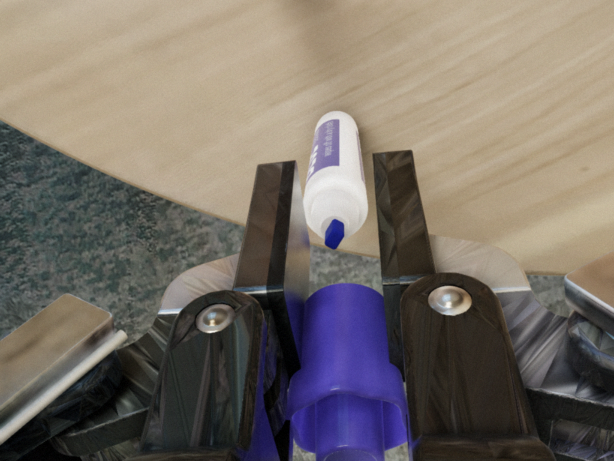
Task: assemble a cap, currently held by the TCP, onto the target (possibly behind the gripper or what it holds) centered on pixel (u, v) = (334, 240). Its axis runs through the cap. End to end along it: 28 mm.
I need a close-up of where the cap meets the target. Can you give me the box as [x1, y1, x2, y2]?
[250, 101, 610, 461]
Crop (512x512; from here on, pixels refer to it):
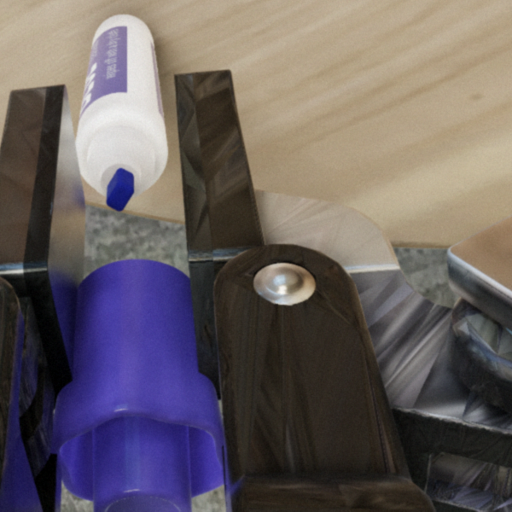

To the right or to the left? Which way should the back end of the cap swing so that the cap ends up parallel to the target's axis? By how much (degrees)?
Left, 1°

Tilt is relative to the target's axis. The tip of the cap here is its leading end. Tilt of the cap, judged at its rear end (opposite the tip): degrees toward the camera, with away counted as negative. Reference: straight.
-18°

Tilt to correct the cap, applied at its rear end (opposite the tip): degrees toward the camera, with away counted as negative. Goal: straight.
18°

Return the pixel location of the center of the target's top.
(120, 198)

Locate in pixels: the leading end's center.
(136, 301)

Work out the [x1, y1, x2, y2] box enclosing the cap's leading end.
[74, 258, 198, 341]

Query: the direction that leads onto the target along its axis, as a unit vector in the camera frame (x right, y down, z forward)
[0.05, -0.38, 0.92]

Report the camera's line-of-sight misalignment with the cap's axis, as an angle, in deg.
48°

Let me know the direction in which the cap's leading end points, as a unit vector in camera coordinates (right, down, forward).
[0.03, -0.65, 0.76]

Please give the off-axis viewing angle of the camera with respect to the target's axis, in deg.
24°

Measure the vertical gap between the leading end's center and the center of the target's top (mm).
32.4 mm

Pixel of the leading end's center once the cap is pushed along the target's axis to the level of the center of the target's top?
(134, 199)

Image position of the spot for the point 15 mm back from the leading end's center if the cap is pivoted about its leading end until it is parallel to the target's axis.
(137, 372)

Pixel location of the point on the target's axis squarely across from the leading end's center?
(118, 301)
